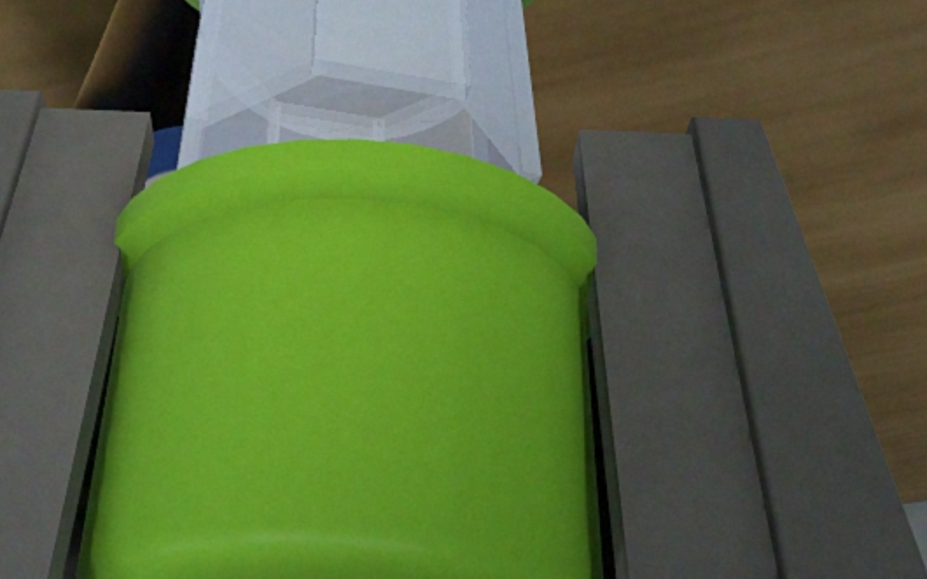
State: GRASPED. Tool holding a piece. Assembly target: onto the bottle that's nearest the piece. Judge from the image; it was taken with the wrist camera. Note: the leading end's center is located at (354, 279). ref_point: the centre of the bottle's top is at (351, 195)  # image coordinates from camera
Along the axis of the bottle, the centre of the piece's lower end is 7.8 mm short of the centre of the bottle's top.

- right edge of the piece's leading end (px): (600, 290)
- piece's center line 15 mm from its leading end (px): (343, 499)
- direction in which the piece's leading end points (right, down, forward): [0.05, -0.83, 0.56]
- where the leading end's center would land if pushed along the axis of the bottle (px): (356, 190)
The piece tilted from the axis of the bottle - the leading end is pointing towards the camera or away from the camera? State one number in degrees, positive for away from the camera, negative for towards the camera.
-8
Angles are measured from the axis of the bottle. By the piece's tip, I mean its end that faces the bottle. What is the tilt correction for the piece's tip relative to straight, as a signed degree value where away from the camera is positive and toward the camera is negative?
+8°
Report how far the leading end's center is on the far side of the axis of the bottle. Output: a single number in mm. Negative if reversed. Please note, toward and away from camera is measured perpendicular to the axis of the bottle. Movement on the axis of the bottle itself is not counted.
-0.5
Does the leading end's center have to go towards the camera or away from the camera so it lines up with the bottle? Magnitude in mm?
away, 0.5 mm
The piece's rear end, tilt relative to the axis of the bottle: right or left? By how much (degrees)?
left, 2°
